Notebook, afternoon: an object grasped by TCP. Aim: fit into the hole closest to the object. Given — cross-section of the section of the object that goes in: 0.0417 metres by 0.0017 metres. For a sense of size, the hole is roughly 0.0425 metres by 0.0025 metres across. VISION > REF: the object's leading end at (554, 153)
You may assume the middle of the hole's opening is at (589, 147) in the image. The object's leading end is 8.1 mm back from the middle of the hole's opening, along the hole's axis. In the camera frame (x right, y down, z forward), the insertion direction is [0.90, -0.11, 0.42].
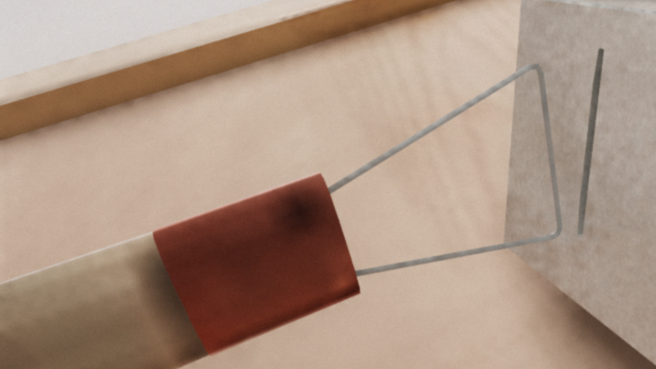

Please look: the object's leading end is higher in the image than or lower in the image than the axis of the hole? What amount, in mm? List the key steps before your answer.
Leading end at (554, 153), hole at (589, 147)
Gap along the axis ≈ 8.1 mm
Pushed straight in, it lands at (585, 150)
Its miss has a component of 3.2 px down in the image
Scale that way ≈ 4.58 px/mm
Offset = 3.2 / 4.58 = 0.7 mm
Answer: lower, 0.7 mm
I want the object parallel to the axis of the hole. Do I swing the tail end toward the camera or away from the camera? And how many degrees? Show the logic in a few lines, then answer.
If it were straight, the object would be seen about 57° from end-on
It's seen about 64° from end-on
Its tail end leans 64 - 57 = 7° away from the camera, so its leading end points toward the camera
Answer: toward, 7 deg
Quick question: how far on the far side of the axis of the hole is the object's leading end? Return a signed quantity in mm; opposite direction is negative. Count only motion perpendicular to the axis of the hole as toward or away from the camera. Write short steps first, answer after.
Leading end at (554, 153), hole at (589, 147)
Gap along the axis ≈ 8.1 mm
Pushed straight in, it lands at (585, 150)
Its miss has a component of 4.3 px away from the camera
Scale that way ≈ 2.7 px/mm
Offset = 4.3 / 2.7 = 1.6 mm
Answer: +1.6
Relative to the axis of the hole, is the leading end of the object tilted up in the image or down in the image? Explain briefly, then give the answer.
Leading end at (554, 153)
50 mm back along its center line: (332, 236)
If it were straight, that would be at (323, 173)
The difference has a component of 65.0 px down in the image
At about 5.33 px/mm, that's 65.0 / 5.33 = 12.2 mm
Its tail end leans asin(12.2 / 50) = 14° that way, so its leading end points up in the image
Answer: up
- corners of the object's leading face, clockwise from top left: (541, 62), (544, 63), (564, 233), (561, 231)
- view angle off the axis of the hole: 54 deg
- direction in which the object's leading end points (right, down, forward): [0.89, -0.35, 0.30]
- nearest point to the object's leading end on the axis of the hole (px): (557, 149)
